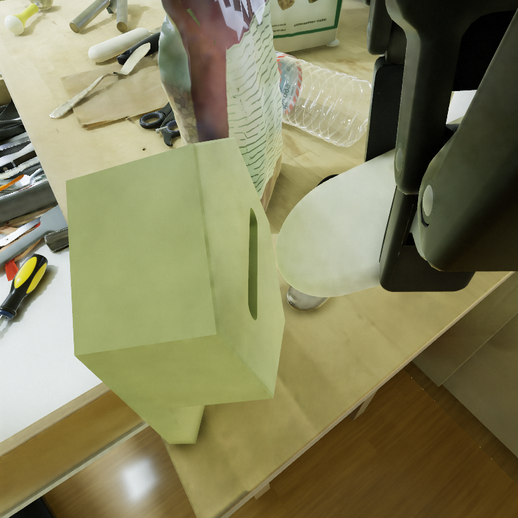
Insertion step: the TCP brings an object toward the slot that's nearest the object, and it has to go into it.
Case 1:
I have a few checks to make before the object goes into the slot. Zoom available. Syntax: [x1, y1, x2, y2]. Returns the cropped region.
[190, 180, 420, 410]
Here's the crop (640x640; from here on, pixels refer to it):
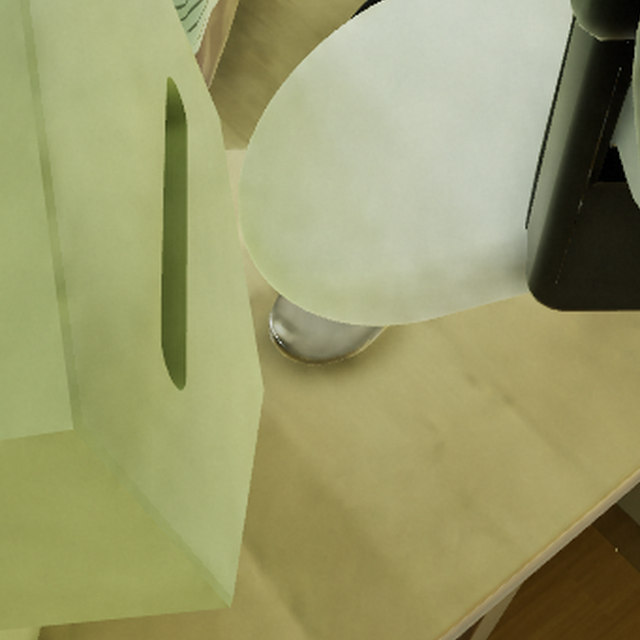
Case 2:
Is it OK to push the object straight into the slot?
Not yet. Swing the object's tail end 9° down in the image and 19° away from the camera, pivoting on its leading end. Move the object 0.8 mm toward the camera. Then guide it straight in.
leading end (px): [244, 203]
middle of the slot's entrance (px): [175, 216]
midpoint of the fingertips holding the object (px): [594, 116]
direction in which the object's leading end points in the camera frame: [-0.79, 0.31, 0.53]
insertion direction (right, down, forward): [-0.95, 0.19, 0.23]
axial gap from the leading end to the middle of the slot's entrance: 9.7 mm
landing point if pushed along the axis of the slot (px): [176, 216]
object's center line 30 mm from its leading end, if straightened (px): [469, 157]
